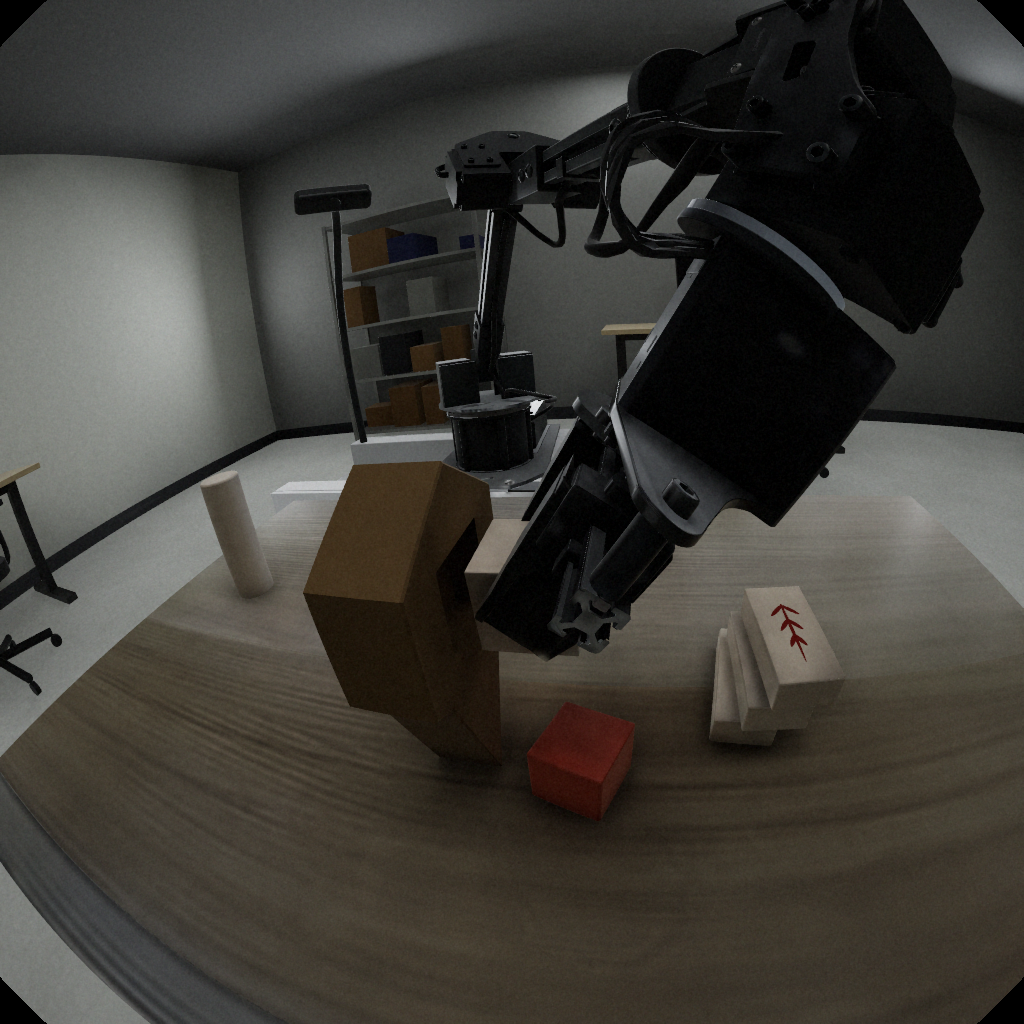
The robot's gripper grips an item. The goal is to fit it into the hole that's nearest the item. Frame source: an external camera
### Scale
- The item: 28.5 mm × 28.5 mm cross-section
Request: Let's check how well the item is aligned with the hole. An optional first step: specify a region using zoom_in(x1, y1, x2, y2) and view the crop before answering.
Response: zoom_in(270, 390, 570, 690)
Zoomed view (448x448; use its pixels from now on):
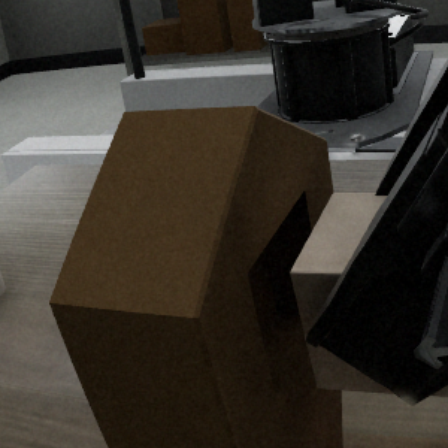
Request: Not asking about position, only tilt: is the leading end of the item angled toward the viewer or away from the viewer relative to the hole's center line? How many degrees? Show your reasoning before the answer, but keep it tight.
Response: If it were straight, the item would be seen about 72° from end-on
It's seen about 71° from end-on
Its back end leans 72 - 71 = 1° toward the viewer, so its leading end points away from the viewer
Answer: 1 degree away
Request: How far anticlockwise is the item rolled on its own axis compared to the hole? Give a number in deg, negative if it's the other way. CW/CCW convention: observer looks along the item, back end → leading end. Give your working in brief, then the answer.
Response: Across its leading end, its midline runs from (312, 228) to (335, 342)
Matched to the hole, that would run from (313, 226) to (334, 344)
So it's rolled about 3° anticlockwise
Answer: 3
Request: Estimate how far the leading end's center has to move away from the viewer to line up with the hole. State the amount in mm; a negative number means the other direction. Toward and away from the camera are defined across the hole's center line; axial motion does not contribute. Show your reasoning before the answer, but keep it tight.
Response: Leading end at (324, 288), hole at (292, 298)
Gap along the axis ≈ 4.8 mm
Pushed straight in, it lands at (302, 287)
Its miss has a component of 9.3 px away from the viewer
Scale that way ≈ 1.71 px/mm
Offset = 9.3 / 1.71 = 5.4 mm
Answer: -5.4
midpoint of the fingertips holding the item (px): (384, 309)
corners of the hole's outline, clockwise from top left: (304, 189), (325, 317), (279, 413), (247, 273)
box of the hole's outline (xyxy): [247, 189, 325, 413]
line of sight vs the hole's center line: 70 degrees
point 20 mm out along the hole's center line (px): (392, 303)
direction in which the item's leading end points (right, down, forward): [-0.96, 0.01, 0.27]
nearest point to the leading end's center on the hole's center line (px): (315, 300)
